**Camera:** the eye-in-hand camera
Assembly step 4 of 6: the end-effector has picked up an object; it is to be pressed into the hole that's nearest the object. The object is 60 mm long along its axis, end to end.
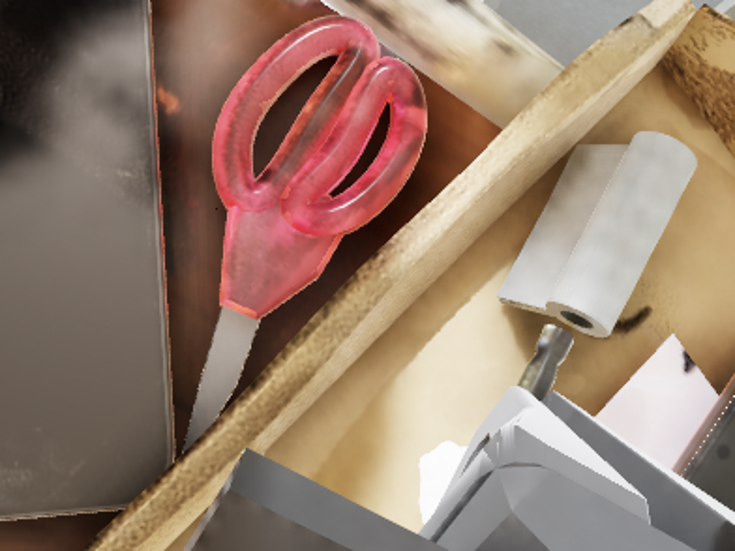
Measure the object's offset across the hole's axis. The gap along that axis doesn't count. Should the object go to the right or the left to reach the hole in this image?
The right
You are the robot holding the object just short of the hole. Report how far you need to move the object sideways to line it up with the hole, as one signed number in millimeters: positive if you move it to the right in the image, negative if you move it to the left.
+1.9 mm
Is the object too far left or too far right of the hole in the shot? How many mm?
Left, 1.9 mm
